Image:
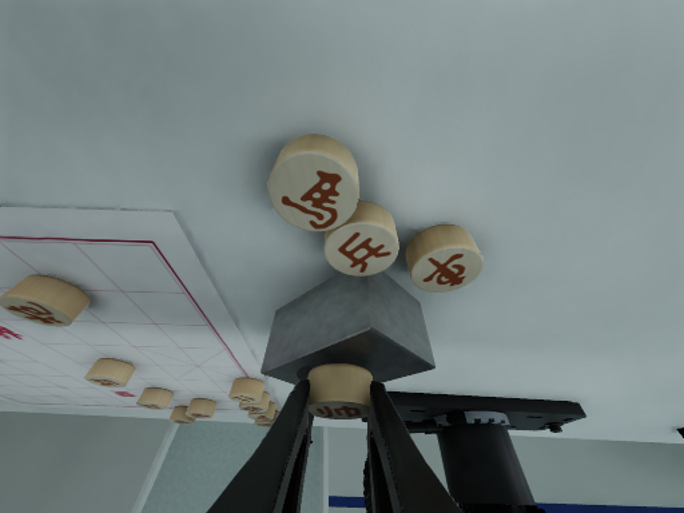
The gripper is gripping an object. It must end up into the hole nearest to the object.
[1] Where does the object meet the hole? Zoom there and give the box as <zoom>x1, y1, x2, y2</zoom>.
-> <zoom>240, 280, 410, 450</zoom>
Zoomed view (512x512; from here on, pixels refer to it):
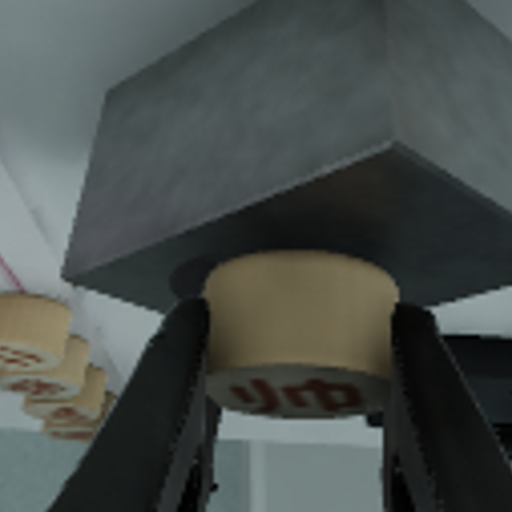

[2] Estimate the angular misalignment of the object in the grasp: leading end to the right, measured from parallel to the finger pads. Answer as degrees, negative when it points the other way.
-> 0.0

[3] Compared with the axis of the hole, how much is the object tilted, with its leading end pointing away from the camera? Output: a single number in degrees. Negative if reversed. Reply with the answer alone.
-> -0.3

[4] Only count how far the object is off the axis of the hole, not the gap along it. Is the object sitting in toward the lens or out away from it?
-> in

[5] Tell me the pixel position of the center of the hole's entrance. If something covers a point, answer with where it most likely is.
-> [268, 288]

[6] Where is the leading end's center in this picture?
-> [301, 284]

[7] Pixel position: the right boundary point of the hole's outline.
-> [368, 292]

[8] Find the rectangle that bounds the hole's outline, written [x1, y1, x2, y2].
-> [168, 248, 368, 321]

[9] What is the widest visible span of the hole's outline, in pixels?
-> 200 px

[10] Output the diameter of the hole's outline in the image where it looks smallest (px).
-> 73 px

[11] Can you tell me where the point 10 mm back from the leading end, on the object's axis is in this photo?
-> [299, 372]

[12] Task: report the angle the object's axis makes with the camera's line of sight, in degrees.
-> 71.0°

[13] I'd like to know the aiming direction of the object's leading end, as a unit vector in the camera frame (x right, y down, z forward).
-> [0.02, -0.71, 0.71]

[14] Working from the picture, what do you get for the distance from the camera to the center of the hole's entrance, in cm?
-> 11.9 cm

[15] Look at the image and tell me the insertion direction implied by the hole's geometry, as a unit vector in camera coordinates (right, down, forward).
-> [0.02, -0.70, 0.71]

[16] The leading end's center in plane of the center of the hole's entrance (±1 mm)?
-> No

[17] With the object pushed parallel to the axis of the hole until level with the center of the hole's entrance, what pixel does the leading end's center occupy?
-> [302, 252]

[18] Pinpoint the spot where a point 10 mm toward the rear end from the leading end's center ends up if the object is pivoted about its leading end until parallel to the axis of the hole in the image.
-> [298, 371]
